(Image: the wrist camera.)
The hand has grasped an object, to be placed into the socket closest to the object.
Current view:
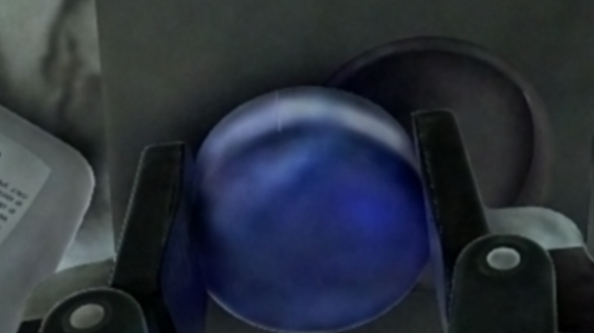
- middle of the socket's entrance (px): (423, 169)
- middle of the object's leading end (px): (307, 187)
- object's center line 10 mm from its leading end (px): (308, 222)
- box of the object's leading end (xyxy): [191, 85, 420, 277]
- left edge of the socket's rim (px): (298, 193)
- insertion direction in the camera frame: [-0.11, -0.33, 0.94]
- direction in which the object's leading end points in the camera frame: [-0.10, -0.53, 0.84]
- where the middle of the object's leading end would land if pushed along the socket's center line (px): (307, 172)
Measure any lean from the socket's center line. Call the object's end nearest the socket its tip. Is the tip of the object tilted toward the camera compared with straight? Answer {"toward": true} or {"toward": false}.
{"toward": true}
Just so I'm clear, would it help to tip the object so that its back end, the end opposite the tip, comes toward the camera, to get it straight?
Yes
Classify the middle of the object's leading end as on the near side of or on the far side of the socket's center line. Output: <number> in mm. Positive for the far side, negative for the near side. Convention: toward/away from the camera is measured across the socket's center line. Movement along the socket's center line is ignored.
-3.6
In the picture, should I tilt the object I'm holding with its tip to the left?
Yes
